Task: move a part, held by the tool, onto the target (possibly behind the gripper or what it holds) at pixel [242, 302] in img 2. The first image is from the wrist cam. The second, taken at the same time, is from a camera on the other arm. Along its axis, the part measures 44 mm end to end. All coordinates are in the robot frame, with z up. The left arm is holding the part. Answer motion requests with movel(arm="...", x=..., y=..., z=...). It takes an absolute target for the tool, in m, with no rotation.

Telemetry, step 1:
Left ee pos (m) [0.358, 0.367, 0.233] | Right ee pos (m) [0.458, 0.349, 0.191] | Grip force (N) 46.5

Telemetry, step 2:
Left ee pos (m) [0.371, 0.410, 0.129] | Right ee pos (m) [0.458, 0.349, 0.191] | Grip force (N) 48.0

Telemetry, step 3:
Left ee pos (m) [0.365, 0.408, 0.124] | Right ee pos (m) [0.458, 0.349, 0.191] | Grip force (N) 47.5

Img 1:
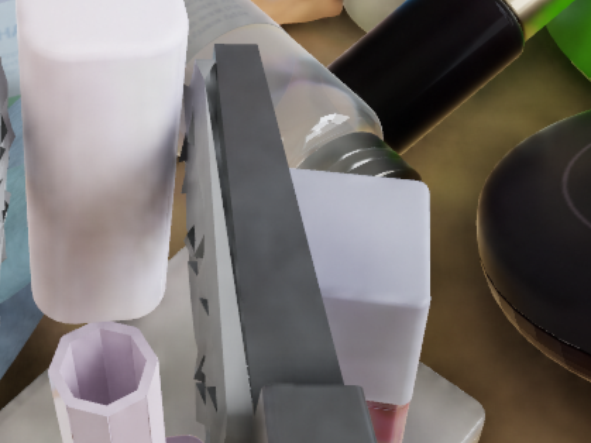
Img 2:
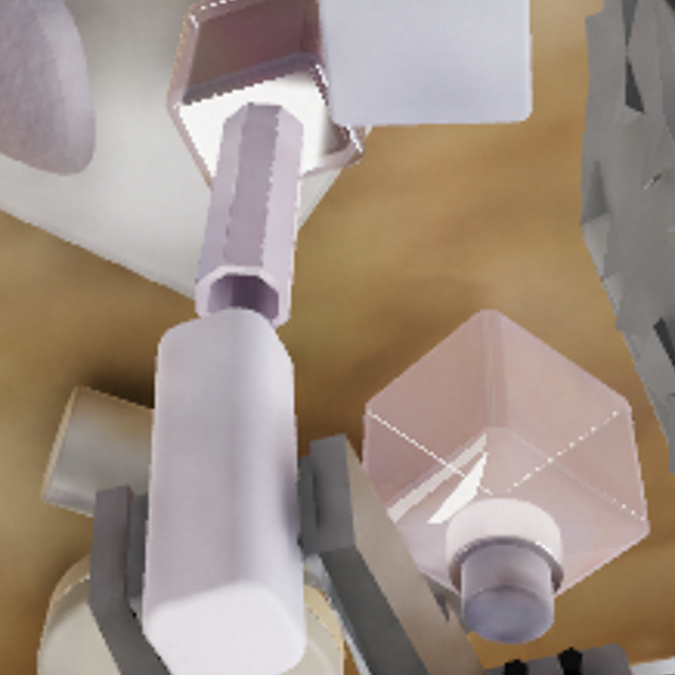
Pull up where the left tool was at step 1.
[0.358, 0.367, 0.233]

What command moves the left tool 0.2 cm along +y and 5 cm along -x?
movel(arm="left", x=0.315, y=0.410, z=0.124)

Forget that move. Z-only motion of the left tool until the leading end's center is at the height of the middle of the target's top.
movel(arm="left", x=0.365, y=0.408, z=0.109)
